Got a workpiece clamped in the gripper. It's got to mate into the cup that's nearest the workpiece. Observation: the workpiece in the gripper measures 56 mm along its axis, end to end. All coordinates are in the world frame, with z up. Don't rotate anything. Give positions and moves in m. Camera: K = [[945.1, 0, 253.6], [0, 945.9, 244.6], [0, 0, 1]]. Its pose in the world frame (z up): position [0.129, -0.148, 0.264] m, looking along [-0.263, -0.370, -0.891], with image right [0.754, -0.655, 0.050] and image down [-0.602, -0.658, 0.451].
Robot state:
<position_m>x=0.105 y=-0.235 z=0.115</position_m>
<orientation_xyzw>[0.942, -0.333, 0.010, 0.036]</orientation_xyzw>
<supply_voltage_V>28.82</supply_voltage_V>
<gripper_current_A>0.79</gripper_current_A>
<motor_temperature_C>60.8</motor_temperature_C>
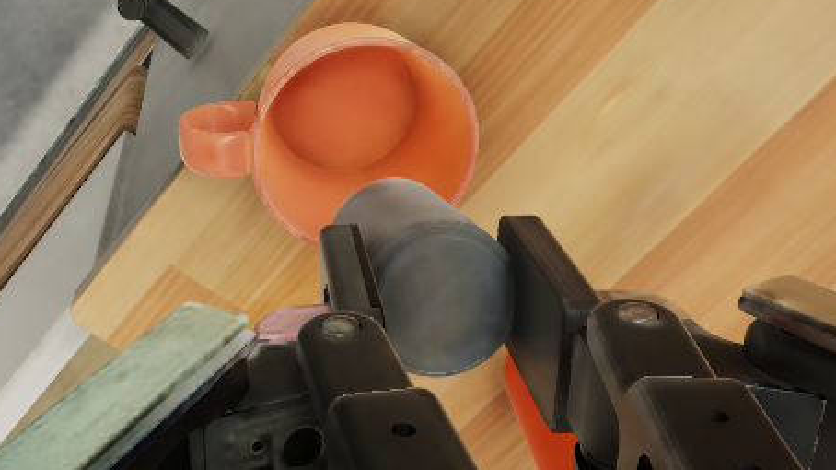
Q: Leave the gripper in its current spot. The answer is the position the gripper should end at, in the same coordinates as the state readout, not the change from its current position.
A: x=0.105 y=-0.235 z=0.115
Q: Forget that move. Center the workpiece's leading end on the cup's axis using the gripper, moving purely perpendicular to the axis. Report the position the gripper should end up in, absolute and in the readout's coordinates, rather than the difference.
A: x=0.109 y=-0.229 z=0.115
